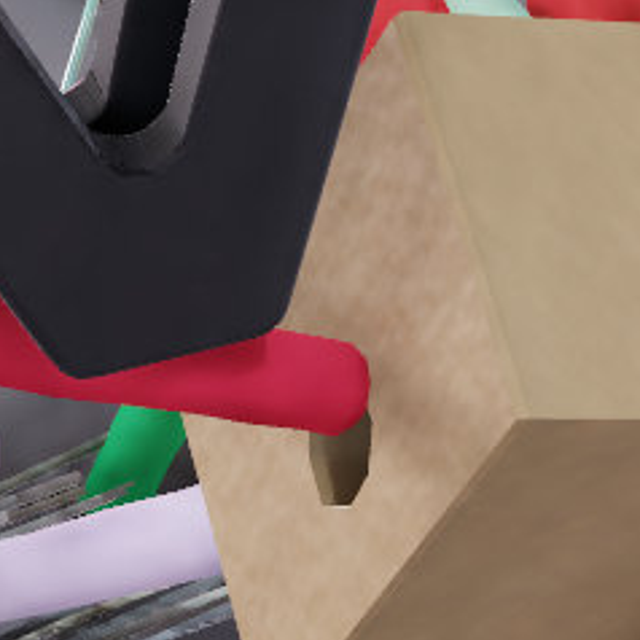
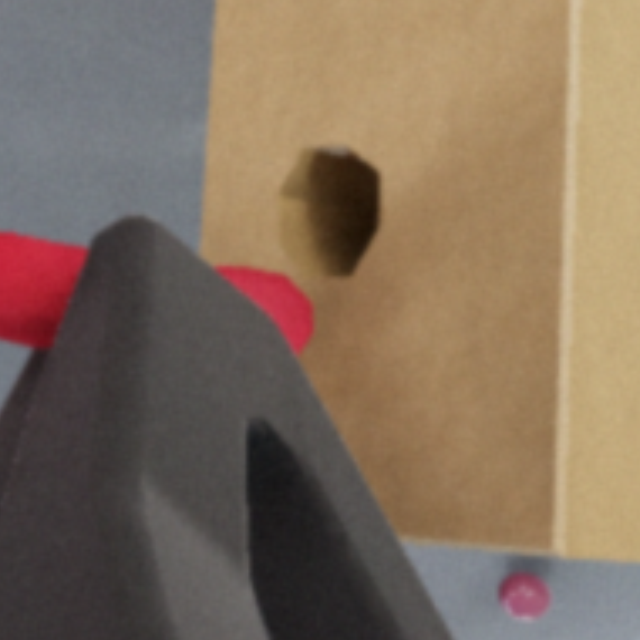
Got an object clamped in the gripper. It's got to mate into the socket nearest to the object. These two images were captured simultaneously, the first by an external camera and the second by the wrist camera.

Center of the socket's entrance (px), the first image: (338, 439)
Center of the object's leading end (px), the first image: (363, 392)
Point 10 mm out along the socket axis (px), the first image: (201, 438)
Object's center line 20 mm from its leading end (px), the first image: (70, 340)
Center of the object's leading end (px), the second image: (289, 320)
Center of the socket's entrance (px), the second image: (328, 210)
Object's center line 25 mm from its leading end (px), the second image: (71, 283)
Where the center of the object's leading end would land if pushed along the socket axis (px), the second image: (308, 323)
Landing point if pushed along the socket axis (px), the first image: (389, 393)

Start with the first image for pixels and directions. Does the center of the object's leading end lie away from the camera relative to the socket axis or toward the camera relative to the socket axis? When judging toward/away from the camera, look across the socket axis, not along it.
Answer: Toward

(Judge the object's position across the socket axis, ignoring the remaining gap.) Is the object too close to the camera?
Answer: Yes.

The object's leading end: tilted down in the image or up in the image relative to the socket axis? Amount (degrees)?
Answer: Down, 9 degrees

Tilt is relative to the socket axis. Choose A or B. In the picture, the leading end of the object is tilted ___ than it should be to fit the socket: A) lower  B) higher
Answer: A

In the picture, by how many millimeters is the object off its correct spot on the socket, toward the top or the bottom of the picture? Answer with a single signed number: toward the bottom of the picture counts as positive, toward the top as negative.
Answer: -3 mm

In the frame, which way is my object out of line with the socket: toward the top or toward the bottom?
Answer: top

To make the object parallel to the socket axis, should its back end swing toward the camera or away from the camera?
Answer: Toward

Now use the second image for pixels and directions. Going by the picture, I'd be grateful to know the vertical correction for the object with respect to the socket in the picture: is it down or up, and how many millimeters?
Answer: Up, 8 mm

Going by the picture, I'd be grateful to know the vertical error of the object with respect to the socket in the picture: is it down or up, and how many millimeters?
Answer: Down, 8 mm
